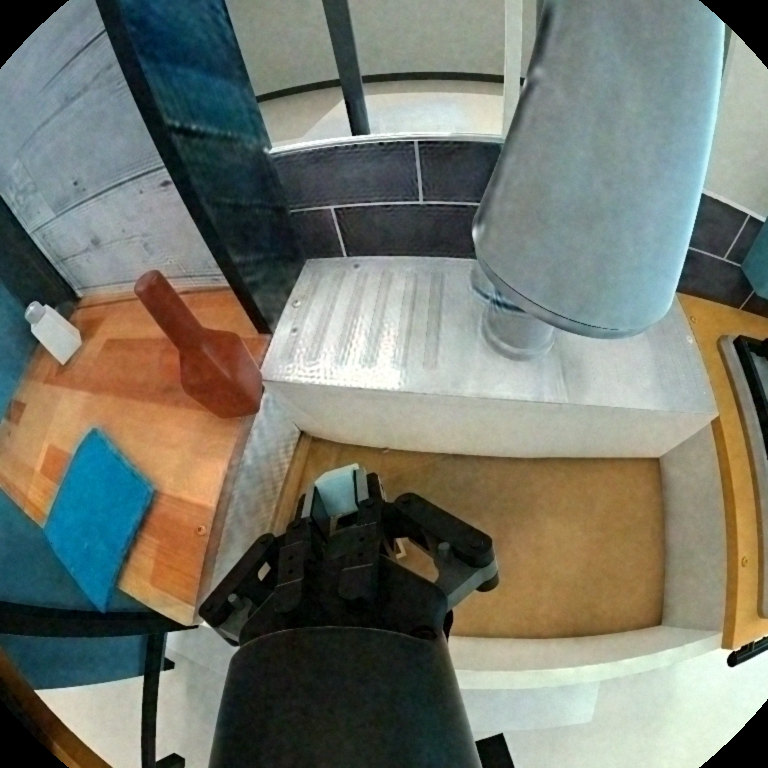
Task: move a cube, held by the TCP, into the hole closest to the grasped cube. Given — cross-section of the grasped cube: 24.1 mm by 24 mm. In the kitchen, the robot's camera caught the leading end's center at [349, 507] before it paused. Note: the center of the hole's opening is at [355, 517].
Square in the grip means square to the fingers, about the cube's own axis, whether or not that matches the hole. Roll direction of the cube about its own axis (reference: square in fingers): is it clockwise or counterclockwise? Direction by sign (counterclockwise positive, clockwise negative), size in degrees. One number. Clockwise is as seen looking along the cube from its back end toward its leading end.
-6
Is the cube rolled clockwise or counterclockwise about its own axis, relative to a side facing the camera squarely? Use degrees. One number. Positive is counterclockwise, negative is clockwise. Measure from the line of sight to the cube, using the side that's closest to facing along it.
-19
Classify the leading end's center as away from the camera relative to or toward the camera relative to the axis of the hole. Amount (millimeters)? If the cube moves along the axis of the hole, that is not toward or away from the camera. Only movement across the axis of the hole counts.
Hard to tell from this view: somewhere between 6.0 mm toward and 5.0 mm away. A closer look or another angle would help.
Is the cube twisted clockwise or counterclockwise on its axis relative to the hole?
clockwise
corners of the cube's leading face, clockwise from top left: [336, 505], [370, 496], [363, 508], [327, 518]
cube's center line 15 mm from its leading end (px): [341, 485]
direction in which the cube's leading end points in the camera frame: [0.33, 0.94, -0.04]
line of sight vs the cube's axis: 75°
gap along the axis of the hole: 8.0 mm
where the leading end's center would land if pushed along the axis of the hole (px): [354, 518]
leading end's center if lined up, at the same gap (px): [350, 506]
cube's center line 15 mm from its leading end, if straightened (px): [340, 485]
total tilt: 3°
